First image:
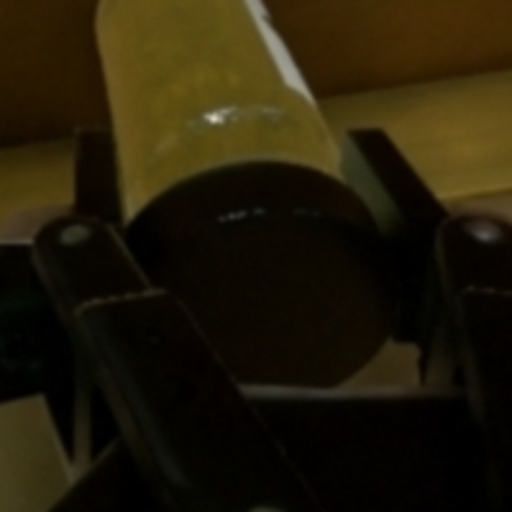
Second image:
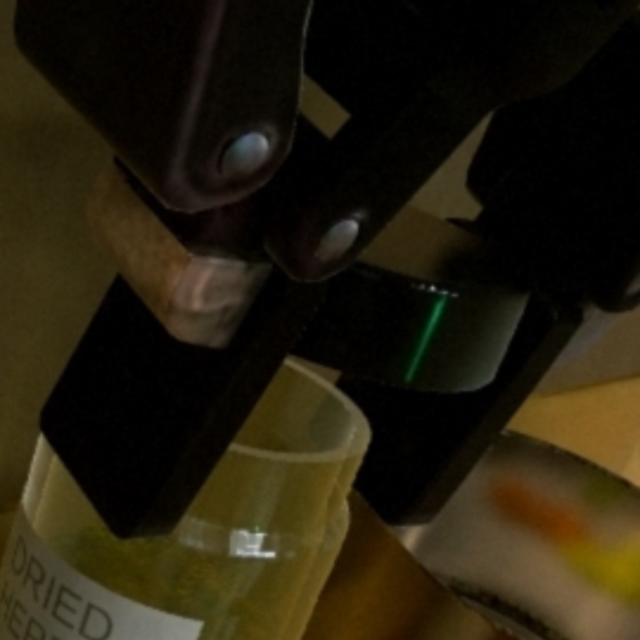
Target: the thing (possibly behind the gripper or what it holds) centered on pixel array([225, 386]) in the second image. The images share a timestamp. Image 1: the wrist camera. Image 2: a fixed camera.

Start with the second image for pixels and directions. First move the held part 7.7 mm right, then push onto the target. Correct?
Not yet. That move goes the wrong way. Move the held part 7.7 mm left. Then guide it straight on.
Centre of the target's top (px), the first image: (251, 237)
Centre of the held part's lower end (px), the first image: (244, 266)
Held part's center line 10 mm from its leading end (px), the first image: (256, 311)
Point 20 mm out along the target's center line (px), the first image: (279, 320)
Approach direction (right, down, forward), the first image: [-0.08, -0.54, 0.84]
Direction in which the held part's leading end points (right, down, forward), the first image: [-0.04, -0.55, 0.83]
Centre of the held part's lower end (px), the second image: (319, 310)
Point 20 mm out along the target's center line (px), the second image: (277, 240)
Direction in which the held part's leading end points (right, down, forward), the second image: [-0.28, 0.87, 0.41]
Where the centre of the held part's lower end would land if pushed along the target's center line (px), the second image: (282, 407)
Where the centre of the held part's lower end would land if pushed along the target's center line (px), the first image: (227, 213)
